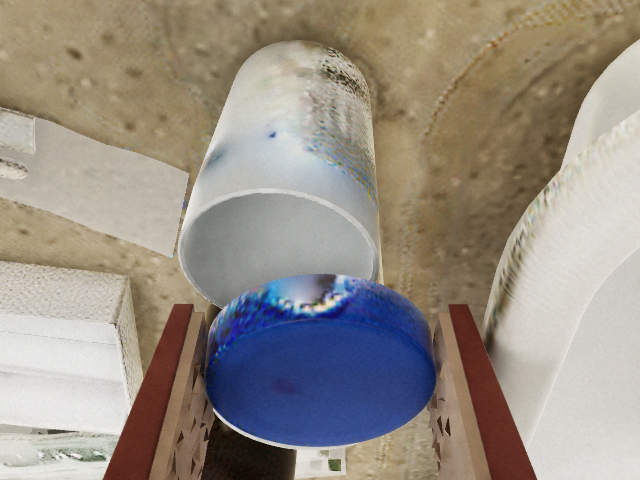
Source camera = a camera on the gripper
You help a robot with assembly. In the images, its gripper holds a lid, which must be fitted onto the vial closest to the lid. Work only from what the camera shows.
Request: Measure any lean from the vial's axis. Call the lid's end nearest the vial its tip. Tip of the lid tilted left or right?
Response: Left
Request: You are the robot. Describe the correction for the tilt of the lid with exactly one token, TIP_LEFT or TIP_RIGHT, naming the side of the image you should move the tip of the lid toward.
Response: TIP_RIGHT
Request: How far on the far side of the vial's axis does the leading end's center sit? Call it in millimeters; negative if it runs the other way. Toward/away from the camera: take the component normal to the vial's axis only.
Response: 9.8
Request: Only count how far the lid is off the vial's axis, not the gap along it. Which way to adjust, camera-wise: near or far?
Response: Near.
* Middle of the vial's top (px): (277, 265)
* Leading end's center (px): (319, 346)
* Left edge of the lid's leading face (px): (207, 342)
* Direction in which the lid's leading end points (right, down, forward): [-0.02, -0.71, 0.70]
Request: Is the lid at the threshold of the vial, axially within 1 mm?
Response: No
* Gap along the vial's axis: 9.8 mm
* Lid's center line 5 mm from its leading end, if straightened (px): (317, 369)
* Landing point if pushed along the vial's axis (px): (323, 304)
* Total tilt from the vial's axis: 5 degrees
